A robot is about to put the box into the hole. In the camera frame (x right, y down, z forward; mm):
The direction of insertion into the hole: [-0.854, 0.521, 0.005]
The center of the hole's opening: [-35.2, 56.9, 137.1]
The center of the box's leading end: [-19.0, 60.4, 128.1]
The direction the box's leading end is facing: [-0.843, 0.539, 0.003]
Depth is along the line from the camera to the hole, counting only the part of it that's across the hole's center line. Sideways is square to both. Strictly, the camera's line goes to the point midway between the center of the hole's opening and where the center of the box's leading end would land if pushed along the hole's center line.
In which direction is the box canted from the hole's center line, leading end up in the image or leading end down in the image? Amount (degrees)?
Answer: down, 1 degree

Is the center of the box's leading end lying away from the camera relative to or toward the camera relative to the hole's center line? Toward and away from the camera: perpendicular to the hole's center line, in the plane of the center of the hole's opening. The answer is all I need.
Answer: toward

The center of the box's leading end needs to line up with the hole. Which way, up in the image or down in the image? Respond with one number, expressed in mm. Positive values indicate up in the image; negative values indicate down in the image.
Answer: +13
